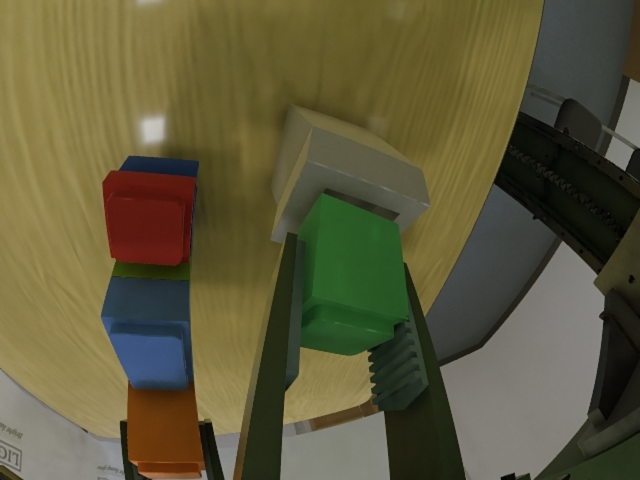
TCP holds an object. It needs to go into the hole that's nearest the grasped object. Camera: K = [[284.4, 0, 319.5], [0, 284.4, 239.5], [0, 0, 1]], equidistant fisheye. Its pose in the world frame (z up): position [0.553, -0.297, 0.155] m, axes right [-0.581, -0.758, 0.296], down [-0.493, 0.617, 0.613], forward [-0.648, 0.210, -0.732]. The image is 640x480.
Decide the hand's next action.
Swing the object's back end 4.5° away from the camera, pivoting on its leading end. Turn it 3.5° counterclockwise, as seen from its back end. Shift the object 2.1 mm right and 9.5 mm away from the camera. Then guide it straight in.
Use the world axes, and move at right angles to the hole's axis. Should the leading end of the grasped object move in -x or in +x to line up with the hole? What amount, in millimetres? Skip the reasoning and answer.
-x, 9.1 mm
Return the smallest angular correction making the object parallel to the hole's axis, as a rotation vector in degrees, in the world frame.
[-3, -3, 2]
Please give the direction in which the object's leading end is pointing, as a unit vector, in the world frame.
[-0.06, -0.40, -0.91]
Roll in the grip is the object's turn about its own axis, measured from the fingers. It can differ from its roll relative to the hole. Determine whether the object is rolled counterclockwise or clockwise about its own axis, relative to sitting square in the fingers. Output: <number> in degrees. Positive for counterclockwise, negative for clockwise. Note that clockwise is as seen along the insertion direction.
-6.2
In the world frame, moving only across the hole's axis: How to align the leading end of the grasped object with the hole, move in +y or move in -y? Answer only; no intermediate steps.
+y
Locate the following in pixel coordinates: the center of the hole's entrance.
(347, 224)
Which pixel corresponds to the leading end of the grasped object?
(341, 233)
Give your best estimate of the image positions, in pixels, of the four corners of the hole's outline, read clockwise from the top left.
(325, 187), (400, 213), (362, 251), (298, 233)
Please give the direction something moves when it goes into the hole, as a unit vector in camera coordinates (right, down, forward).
[0.08, -0.83, 0.56]
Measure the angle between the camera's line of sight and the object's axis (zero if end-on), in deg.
50.0°
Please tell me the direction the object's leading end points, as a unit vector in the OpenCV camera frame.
[0.07, -0.78, 0.62]
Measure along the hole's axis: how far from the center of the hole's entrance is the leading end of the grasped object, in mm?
12.2 mm
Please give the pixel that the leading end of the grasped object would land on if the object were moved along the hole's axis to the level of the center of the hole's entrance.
(342, 210)
